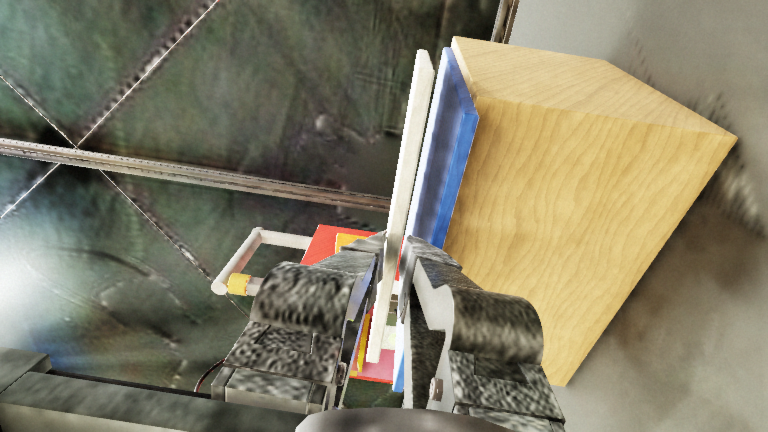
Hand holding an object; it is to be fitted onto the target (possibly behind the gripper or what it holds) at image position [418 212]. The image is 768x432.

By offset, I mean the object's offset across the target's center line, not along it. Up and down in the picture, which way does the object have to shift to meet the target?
Down
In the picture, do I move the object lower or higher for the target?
Move it lower in the picture.
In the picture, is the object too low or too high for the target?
It's too high in the picture.
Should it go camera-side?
No.
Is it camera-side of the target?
Yes.
